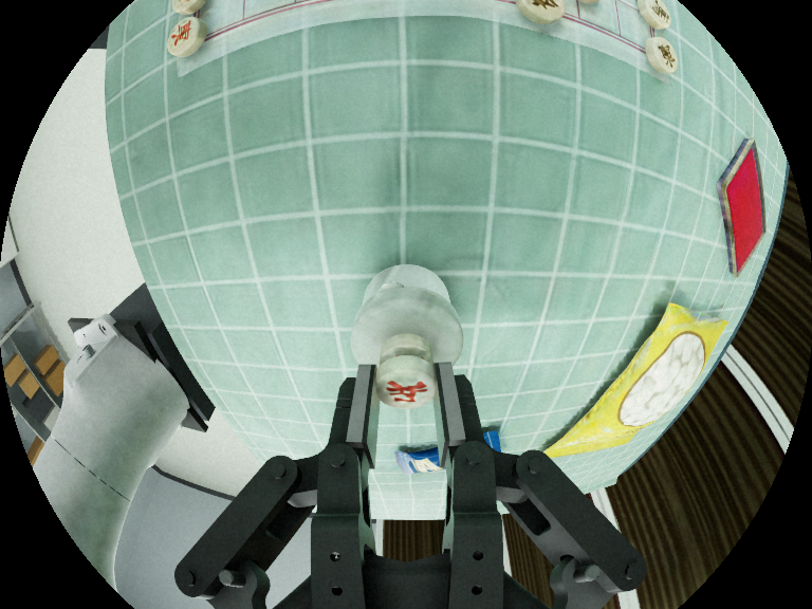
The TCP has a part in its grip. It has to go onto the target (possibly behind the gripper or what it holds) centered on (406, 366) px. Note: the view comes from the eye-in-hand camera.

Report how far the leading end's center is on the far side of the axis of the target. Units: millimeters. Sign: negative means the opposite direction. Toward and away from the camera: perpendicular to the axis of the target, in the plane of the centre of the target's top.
-4.5
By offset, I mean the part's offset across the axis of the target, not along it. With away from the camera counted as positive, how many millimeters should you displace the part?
4.5 mm
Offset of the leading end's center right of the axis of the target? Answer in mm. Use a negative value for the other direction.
-0.4
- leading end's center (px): (405, 374)
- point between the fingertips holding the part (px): (405, 390)
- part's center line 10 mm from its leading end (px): (405, 393)
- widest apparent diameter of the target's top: 54 px
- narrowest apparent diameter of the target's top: 37 px
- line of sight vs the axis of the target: 45.6 degrees
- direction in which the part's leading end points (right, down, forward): [-0.01, -0.56, 0.83]
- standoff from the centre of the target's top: 9.0 mm
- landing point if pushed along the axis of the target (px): (405, 359)
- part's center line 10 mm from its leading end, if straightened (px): (405, 392)
